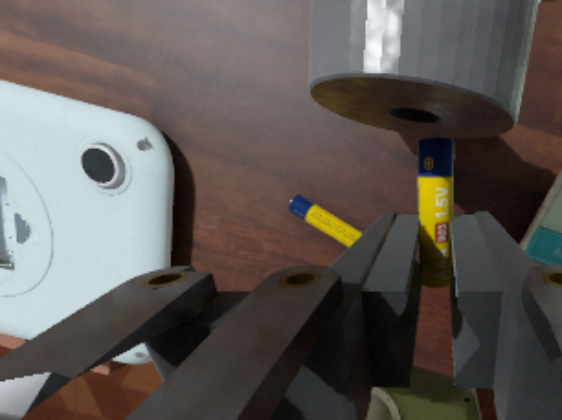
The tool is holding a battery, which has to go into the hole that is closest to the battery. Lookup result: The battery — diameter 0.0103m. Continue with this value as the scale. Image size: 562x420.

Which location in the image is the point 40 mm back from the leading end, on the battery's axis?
(435, 271)
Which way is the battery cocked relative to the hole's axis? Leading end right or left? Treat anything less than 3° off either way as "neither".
Left
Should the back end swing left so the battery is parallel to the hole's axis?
Yes
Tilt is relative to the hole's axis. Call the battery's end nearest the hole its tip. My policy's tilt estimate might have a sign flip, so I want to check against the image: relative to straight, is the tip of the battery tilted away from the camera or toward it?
The tip is tilted toward the camera.
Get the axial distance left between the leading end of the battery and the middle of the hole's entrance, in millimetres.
3 mm
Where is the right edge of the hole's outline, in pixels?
(440, 119)
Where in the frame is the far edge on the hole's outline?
(414, 121)
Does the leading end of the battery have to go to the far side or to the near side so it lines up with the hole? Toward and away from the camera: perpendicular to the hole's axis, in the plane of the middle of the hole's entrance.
Near side
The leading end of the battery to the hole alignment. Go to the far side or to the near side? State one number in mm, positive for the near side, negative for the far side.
3
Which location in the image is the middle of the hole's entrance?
(414, 115)
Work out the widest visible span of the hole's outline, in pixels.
53 px
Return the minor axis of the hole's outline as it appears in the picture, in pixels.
13 px
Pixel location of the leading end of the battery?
(435, 133)
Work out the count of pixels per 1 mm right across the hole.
3.8
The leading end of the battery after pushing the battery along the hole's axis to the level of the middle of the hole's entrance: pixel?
(437, 121)
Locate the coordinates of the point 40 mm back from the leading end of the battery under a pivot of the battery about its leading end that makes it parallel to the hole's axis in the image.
(418, 274)
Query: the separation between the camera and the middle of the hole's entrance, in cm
9.9 cm
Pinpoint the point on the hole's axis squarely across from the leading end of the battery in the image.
(413, 127)
